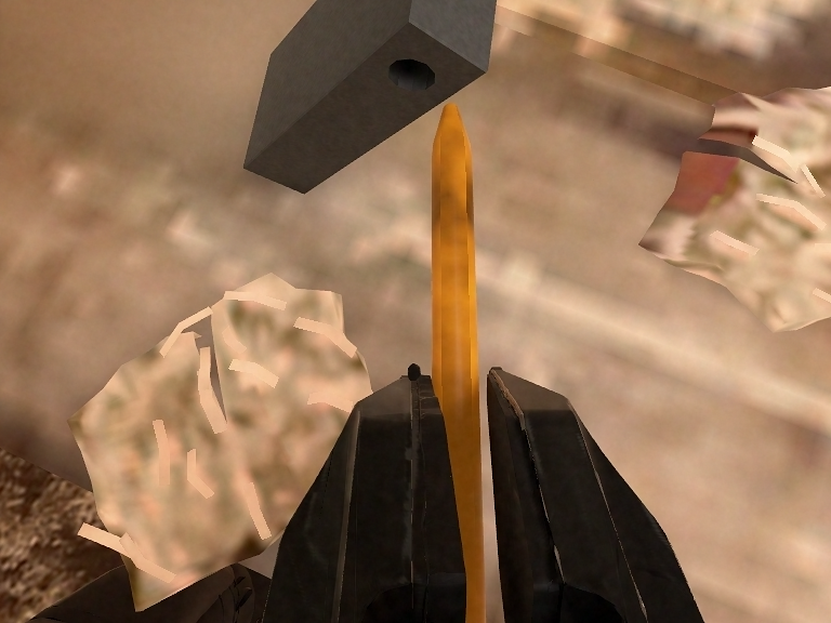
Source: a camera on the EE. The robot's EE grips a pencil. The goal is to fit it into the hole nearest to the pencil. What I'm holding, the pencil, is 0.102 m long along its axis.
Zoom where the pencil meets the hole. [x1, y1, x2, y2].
[360, 20, 600, 260]
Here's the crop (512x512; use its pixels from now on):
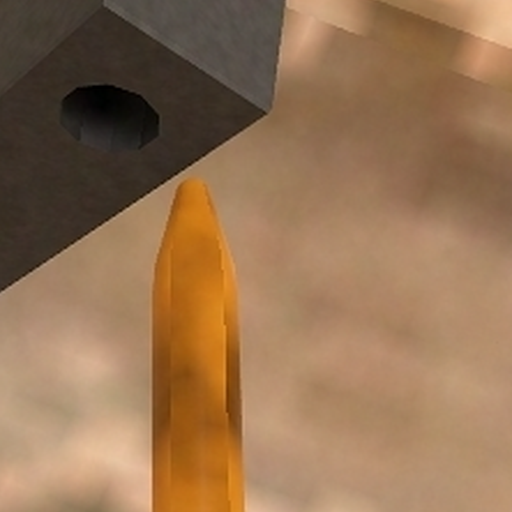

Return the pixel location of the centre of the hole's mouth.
[108, 119]

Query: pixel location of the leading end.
[192, 182]

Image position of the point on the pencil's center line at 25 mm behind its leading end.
[196, 422]

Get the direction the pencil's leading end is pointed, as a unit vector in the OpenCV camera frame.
[0.01, -0.94, 0.34]

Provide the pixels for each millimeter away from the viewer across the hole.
6.7

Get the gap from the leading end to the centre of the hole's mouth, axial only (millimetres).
7.4 mm

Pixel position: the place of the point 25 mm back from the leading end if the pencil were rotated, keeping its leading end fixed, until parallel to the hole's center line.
[157, 426]

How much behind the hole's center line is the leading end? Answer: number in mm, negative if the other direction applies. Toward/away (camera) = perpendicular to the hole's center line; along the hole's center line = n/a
-2.8

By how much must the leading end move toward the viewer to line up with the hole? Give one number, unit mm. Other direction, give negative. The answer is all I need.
-2.8

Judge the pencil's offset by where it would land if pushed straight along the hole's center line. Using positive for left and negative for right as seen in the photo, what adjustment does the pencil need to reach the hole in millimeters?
+8.7 mm

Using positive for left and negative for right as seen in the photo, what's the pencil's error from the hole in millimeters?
-8.7 mm

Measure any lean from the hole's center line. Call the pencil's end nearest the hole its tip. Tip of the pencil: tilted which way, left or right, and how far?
7.4° to the left

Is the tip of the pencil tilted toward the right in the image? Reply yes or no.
no
